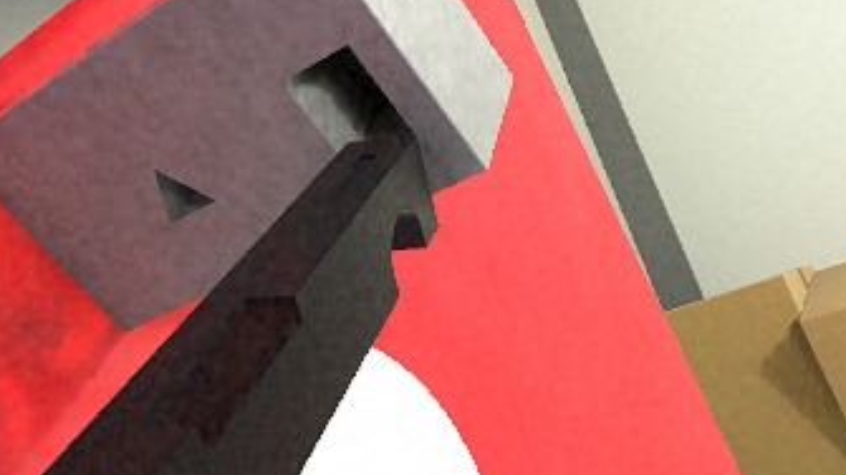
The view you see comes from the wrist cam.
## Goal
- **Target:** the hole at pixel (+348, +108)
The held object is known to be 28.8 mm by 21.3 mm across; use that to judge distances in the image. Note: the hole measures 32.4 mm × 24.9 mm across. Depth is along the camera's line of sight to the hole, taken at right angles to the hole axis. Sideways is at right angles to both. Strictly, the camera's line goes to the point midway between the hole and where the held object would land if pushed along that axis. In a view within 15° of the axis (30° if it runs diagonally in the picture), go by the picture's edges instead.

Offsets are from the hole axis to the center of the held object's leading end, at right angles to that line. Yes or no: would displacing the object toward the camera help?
Yes

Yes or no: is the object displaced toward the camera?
No

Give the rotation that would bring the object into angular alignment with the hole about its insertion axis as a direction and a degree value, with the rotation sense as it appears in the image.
anticlockwise 19 deg

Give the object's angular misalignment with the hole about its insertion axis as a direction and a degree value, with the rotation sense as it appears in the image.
clockwise 19 deg

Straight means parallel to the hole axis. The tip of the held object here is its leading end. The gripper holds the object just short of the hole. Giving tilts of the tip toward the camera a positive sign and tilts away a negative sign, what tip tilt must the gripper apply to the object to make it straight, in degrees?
+5°

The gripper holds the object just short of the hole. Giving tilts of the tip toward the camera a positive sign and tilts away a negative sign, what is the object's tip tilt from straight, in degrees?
-5°

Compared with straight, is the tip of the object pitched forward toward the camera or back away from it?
The tip is pitched back away from the camera.

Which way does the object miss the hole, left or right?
right

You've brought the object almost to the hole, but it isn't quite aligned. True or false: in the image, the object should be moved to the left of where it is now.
True

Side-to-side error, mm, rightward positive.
21.5 mm

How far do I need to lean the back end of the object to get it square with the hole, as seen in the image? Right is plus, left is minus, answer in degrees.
7°

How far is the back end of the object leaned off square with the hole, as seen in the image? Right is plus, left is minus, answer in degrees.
-7°
